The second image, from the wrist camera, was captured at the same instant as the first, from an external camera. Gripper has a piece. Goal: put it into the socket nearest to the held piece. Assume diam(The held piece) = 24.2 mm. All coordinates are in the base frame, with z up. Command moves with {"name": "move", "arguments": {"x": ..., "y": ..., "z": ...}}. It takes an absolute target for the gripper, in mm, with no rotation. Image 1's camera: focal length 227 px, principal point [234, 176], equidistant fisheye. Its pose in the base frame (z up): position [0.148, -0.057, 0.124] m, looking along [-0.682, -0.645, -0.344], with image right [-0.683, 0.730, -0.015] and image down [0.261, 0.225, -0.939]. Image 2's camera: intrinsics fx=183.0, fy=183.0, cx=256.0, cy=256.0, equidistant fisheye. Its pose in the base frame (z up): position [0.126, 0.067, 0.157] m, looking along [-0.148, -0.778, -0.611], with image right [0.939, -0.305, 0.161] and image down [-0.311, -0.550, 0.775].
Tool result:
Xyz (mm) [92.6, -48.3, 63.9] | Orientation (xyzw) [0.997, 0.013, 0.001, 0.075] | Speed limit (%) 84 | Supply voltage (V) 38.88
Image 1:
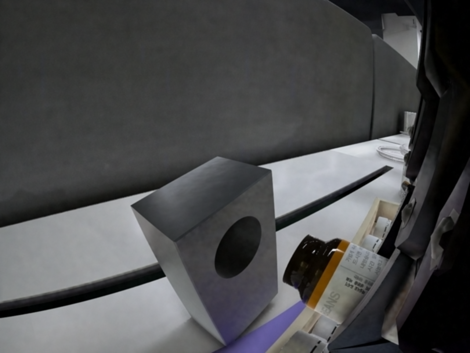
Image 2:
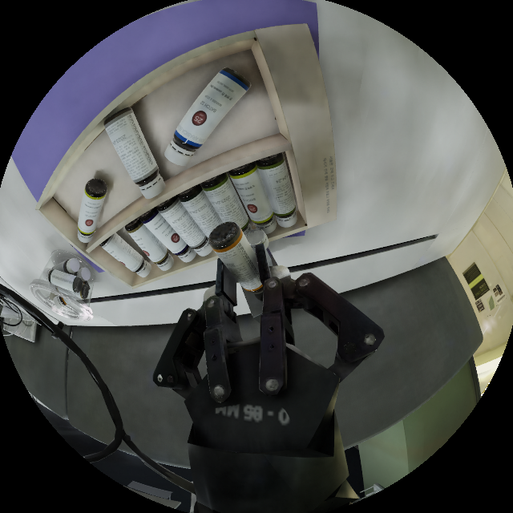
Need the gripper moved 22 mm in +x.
{"name": "move", "arguments": {"x": 114.6, "y": -48.3, "z": 63.9}}
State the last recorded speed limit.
84%
